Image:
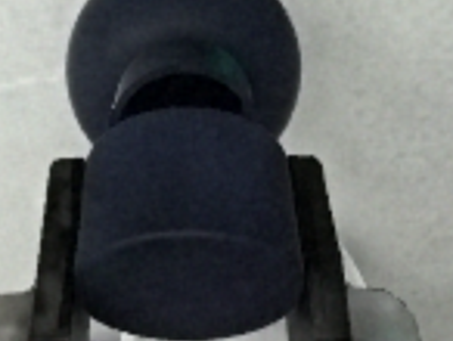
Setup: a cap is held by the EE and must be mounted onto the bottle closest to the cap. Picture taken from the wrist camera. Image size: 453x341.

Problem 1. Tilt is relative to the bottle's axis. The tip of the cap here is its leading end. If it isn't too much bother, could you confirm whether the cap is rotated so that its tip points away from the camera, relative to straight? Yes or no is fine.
No
